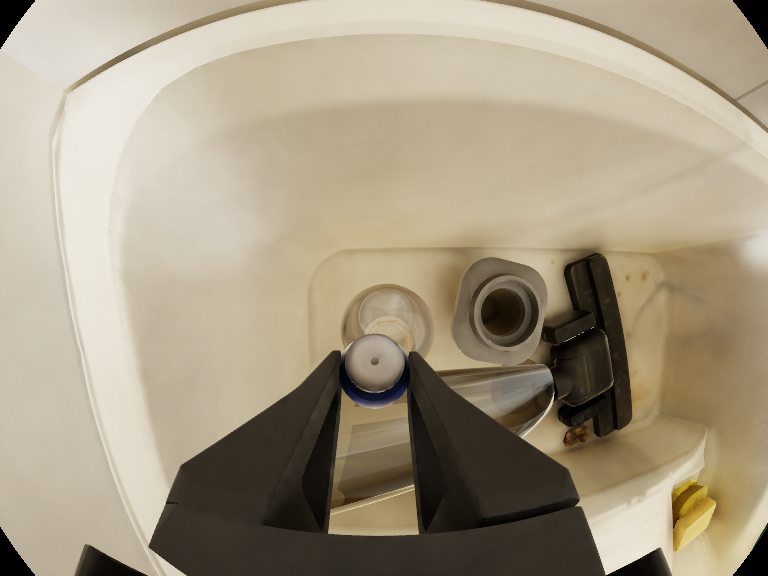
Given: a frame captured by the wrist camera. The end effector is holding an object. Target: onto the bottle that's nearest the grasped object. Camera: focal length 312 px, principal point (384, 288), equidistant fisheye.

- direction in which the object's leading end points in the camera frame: [-0.03, 0.42, 0.91]
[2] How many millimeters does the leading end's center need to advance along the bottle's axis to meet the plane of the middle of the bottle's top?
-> Can't tell exactly from nearly end-on: about 7 to 22 mm. A side view would help.
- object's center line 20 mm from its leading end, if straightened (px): (372, 390)
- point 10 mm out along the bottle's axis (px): (388, 349)
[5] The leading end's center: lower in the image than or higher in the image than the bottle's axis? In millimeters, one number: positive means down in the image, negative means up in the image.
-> +9.8
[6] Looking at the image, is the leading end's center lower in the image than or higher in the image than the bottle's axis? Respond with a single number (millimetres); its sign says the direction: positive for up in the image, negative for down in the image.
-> -9.8
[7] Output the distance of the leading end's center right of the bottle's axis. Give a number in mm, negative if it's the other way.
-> -5.7
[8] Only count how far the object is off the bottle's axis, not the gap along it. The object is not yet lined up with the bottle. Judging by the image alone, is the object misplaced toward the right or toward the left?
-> Toward the left
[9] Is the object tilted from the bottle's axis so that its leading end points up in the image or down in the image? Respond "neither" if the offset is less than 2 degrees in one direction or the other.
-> down
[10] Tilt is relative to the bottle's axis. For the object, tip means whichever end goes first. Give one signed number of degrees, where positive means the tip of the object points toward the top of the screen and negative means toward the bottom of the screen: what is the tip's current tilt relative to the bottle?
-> -23
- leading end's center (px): (374, 375)
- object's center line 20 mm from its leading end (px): (374, 367)
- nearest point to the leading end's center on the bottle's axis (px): (388, 351)
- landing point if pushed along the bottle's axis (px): (375, 366)
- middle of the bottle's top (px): (388, 345)
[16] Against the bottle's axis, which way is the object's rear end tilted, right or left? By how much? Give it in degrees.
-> 2 degrees right
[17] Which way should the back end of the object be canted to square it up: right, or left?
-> It should be canted left.
